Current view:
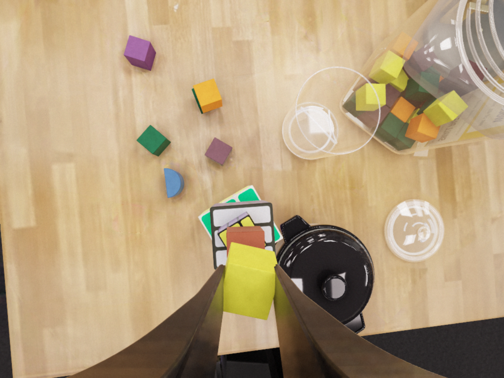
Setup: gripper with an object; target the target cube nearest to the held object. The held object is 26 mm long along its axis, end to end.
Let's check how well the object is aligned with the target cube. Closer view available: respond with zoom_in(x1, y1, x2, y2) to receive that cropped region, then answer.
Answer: zoom_in(210, 210, 310, 310)
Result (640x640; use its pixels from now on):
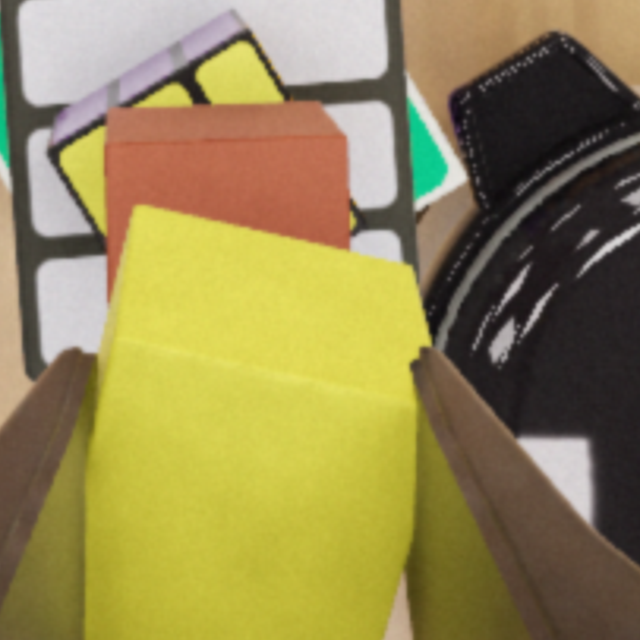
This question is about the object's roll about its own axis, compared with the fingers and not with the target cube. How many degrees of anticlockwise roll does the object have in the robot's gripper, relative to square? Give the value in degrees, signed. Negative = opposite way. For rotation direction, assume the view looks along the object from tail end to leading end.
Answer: -13
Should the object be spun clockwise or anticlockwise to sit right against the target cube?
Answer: anticlockwise
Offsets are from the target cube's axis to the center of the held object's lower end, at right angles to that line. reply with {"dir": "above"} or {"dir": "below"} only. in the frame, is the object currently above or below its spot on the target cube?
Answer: {"dir": "below"}
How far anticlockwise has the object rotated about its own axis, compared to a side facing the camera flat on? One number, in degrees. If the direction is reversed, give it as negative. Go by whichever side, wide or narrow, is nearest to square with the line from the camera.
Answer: -14
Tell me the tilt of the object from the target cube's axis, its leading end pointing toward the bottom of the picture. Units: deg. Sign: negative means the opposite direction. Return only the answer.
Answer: -11
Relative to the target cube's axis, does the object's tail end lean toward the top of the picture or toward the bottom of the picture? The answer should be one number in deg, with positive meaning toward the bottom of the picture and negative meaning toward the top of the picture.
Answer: +11
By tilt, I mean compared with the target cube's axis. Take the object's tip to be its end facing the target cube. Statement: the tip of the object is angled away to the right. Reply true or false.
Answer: true
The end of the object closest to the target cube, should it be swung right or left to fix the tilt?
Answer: It should be swung left.
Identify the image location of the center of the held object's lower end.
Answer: [241, 361]
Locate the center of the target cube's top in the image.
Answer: [230, 262]
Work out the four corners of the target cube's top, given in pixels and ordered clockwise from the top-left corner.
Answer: [102, 143], [350, 133], [356, 380], [108, 393]
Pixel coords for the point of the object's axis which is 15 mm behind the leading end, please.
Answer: [241, 451]
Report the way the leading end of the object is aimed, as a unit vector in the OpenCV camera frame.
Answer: [-0.02, -0.19, 0.98]
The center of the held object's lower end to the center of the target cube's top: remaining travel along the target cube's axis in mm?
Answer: Hard to tell from nearly end-on: about 16 to 34 mm. A look from the side would help.
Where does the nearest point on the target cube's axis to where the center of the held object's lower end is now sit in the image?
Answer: [245, 323]
